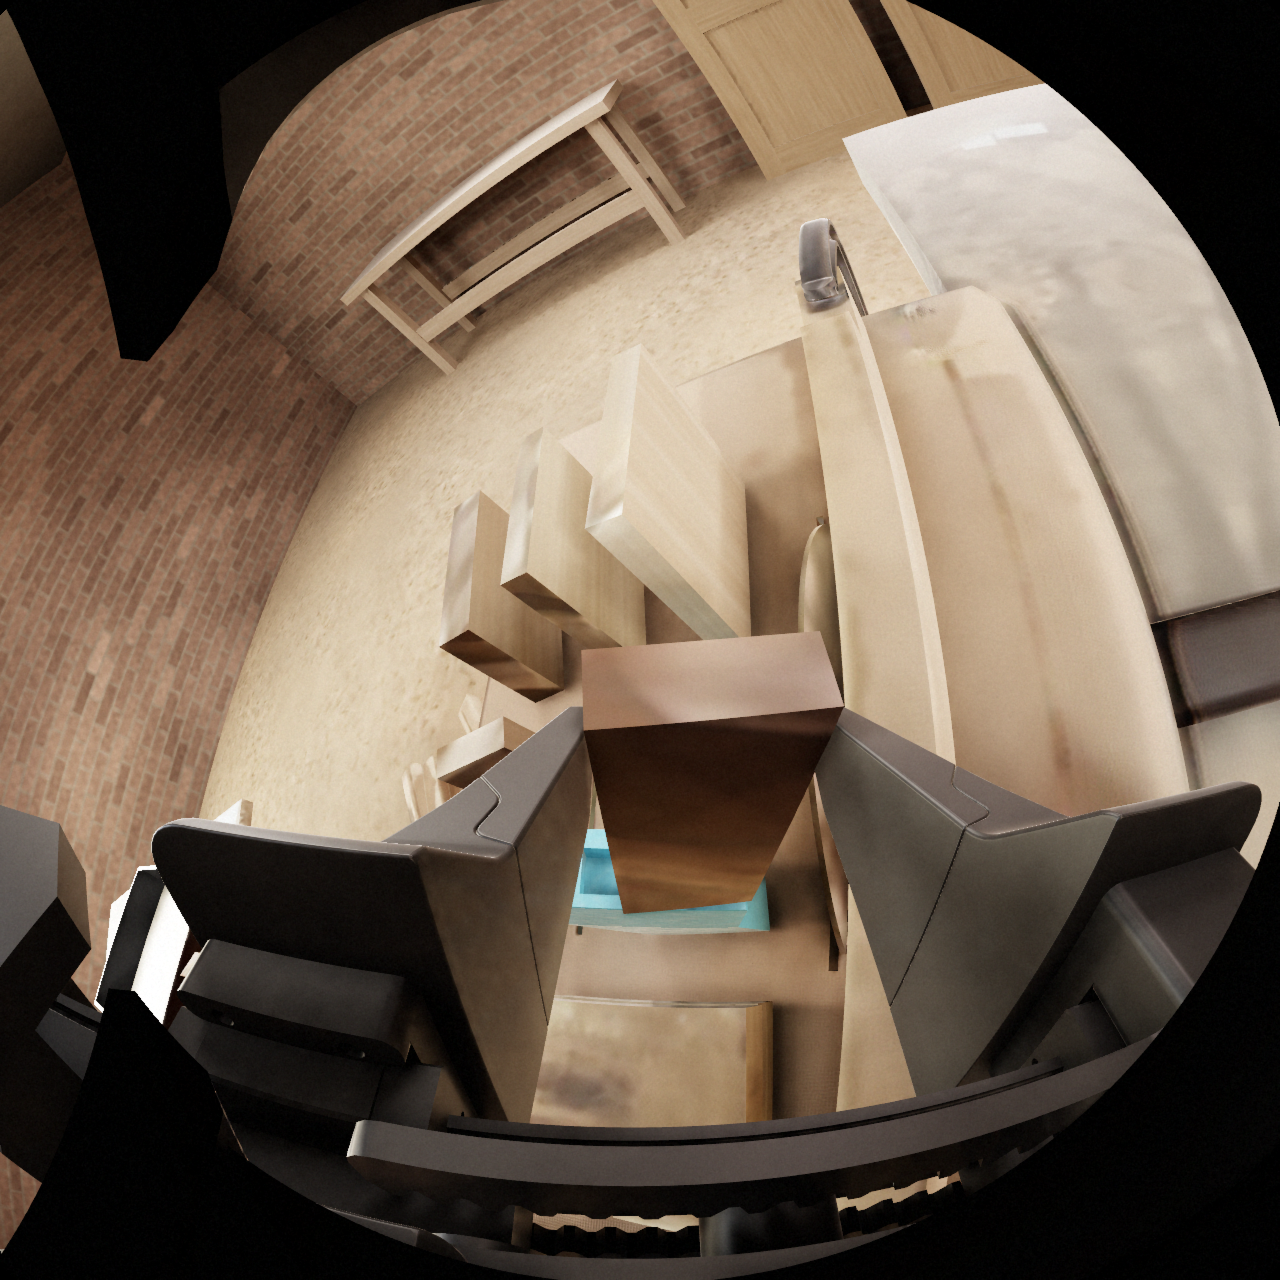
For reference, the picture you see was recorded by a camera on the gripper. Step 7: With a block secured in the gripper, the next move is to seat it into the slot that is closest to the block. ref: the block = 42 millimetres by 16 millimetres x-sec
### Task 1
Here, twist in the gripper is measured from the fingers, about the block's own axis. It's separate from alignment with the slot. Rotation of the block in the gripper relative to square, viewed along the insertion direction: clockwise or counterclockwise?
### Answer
Counterclockwise
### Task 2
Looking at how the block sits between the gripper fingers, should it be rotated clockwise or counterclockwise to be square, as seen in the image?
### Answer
Clockwise
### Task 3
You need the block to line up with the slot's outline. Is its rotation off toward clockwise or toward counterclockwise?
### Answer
It's off toward counterclockwise.
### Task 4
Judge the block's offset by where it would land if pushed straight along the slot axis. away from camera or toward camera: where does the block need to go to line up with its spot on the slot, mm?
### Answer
away from camera, 5.7 mm
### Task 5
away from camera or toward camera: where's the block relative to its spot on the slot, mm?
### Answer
toward camera, 5.7 mm
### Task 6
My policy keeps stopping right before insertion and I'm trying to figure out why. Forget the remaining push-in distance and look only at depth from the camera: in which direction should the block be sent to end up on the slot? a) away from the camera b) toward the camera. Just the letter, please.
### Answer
a
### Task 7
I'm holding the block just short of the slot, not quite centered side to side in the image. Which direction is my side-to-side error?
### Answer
Rightward.
